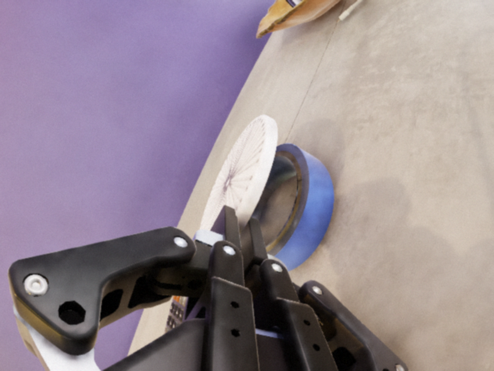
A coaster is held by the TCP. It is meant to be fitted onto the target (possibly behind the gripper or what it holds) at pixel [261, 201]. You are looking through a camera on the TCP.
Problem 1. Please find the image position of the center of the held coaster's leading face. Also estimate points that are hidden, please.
(237, 187)
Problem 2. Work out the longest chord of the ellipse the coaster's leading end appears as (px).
153
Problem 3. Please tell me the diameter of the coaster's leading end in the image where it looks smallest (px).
41
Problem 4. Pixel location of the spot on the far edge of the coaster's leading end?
(224, 181)
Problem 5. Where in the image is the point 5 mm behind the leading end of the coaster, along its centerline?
(231, 184)
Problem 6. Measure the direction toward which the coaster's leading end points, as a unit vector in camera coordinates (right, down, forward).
[0.88, 0.40, 0.28]
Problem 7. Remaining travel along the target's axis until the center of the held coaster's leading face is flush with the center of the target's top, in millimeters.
23 mm
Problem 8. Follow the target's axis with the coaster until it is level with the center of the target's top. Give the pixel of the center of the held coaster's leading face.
(264, 199)
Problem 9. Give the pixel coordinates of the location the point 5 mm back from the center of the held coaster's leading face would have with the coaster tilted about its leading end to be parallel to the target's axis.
(231, 184)
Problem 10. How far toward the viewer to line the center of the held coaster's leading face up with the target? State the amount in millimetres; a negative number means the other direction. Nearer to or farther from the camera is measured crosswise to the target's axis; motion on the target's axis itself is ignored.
-2
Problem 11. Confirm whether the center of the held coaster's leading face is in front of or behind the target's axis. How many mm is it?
2 mm in front
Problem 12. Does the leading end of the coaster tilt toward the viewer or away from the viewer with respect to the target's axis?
toward
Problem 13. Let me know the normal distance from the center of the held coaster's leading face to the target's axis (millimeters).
3
